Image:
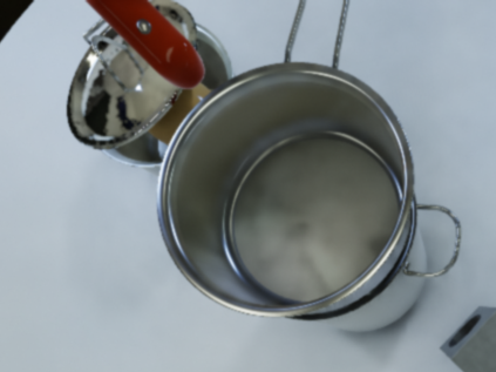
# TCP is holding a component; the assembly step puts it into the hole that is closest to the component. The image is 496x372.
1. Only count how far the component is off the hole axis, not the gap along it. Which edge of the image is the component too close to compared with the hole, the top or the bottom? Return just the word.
bottom
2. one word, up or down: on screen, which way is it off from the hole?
down
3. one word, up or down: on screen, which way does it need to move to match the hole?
up
